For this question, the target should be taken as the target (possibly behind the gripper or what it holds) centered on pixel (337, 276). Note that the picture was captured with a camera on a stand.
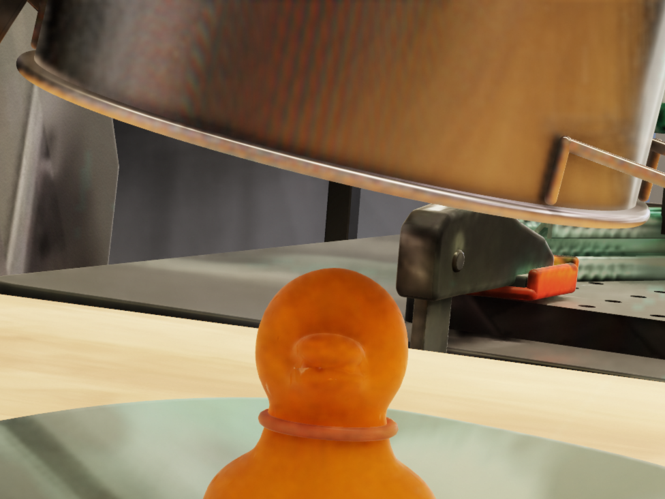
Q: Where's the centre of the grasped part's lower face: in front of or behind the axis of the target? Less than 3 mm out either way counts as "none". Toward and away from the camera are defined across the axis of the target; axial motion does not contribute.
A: In front
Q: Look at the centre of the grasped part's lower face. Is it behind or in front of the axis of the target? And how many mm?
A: In front, 6.6 mm
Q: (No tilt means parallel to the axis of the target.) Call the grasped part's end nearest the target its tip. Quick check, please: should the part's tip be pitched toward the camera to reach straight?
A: Yes
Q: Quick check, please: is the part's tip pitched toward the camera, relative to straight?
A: No
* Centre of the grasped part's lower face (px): (332, 142)
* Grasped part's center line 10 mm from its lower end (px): (347, 77)
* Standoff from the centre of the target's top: 20.5 mm
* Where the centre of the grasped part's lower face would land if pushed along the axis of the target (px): (321, 279)
